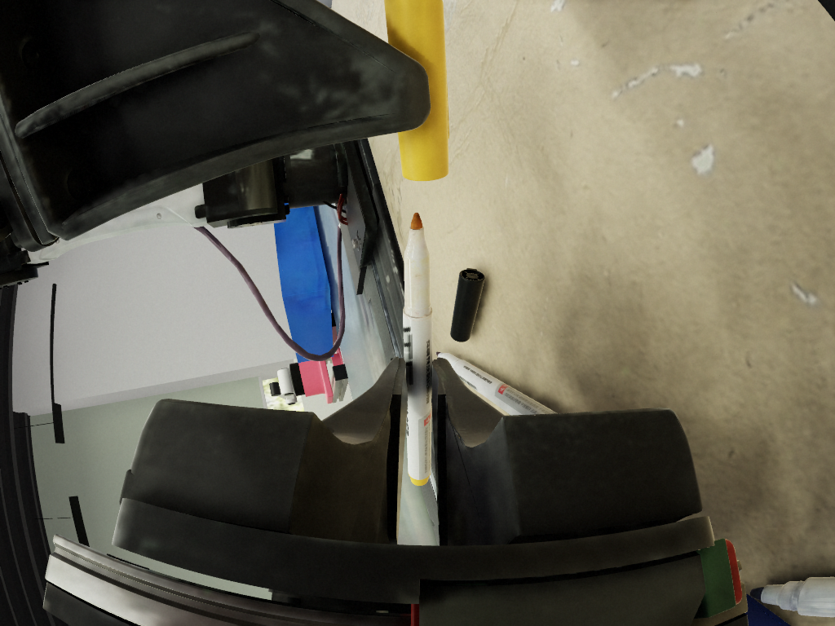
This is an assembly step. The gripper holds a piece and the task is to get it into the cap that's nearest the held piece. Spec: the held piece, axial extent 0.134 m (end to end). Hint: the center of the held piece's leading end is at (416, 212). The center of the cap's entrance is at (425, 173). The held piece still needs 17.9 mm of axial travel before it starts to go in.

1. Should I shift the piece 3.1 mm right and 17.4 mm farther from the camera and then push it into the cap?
No. That move goes the wrong way. Tilt the piece's rear end 4° right and 5° farther from the camera, pivoting on its leading end. Shift the piece 3.1 mm right and 17.4 mm closer to the camera. Then guide it straight in.
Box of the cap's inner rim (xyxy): [405, 167, 445, 180]
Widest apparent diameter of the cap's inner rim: 40 px
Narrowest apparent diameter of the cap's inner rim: 13 px
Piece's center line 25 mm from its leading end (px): (417, 287)
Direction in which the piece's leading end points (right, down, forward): [-0.01, -0.83, -0.55]
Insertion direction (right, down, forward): [-0.07, -0.78, -0.62]
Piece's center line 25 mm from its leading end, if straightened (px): (422, 283)
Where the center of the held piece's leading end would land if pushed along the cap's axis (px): (411, 154)
